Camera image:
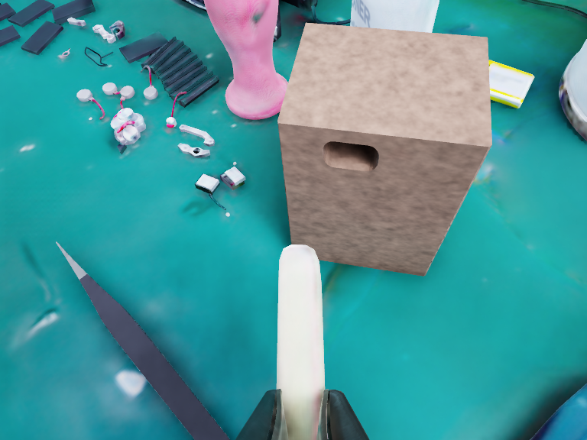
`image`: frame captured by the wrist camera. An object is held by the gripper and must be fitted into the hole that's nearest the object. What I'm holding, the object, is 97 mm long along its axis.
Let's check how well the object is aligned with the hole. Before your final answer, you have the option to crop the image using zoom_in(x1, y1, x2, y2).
zoom_in(130, 80, 490, 440)
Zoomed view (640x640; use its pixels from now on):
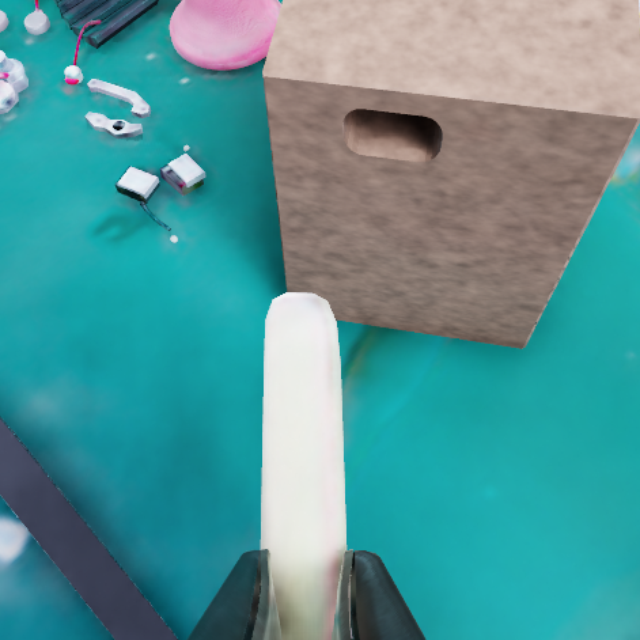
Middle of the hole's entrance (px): (391, 136)
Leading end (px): (300, 295)
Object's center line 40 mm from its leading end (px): (300, 610)
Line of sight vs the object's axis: 74 degrees
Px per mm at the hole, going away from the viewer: 4.2
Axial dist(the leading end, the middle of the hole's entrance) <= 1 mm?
No
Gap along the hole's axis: 28 mm
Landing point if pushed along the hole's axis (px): (333, 137)
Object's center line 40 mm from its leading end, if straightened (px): (234, 602)
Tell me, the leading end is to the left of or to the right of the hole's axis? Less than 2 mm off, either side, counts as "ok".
Left
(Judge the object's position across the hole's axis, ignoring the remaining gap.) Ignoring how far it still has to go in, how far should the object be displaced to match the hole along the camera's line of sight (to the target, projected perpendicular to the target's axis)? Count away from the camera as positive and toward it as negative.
-3 mm
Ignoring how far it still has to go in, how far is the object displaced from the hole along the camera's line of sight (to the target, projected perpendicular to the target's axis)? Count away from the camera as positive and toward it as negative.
+3 mm
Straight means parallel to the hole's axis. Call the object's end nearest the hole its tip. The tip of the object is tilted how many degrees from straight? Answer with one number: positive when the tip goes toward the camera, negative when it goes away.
+10°
